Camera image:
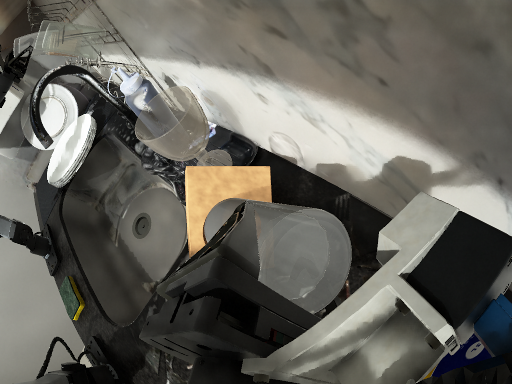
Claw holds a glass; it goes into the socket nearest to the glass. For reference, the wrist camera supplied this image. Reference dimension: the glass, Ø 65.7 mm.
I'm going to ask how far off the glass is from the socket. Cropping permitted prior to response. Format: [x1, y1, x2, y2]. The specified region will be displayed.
[180, 160, 350, 330]
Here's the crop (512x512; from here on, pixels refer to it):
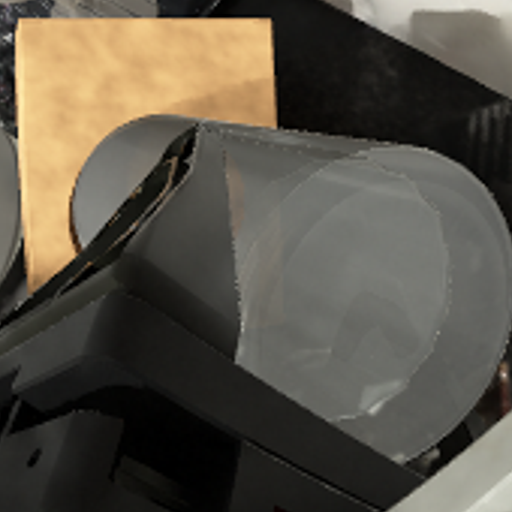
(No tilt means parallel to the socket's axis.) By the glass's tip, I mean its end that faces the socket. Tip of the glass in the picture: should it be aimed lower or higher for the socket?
lower
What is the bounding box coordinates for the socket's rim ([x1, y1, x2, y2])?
[68, 122, 249, 306]
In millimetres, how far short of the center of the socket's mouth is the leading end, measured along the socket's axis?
Can't tell exactly from this far: probably 0 to 24 mm. A closer look would help.
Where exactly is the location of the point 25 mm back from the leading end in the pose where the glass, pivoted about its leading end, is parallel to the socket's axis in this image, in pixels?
[182, 212]
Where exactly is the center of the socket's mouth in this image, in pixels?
[162, 216]
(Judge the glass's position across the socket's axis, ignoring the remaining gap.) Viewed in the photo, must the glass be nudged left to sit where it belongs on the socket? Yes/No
No
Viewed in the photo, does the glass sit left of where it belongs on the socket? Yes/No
Yes
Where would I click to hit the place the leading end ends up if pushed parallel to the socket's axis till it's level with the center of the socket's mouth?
[153, 201]
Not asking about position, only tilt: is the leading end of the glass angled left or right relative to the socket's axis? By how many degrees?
1.9 deg left
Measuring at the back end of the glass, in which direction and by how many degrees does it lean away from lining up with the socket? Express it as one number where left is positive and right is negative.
-1.9°
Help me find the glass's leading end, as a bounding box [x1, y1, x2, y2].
[72, 113, 248, 293]
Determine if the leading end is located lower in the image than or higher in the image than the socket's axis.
Higher
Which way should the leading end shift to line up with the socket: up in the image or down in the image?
Down
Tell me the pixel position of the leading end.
[163, 205]
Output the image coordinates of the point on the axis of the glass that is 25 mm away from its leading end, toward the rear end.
[185, 216]
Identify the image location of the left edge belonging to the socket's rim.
[68, 217]
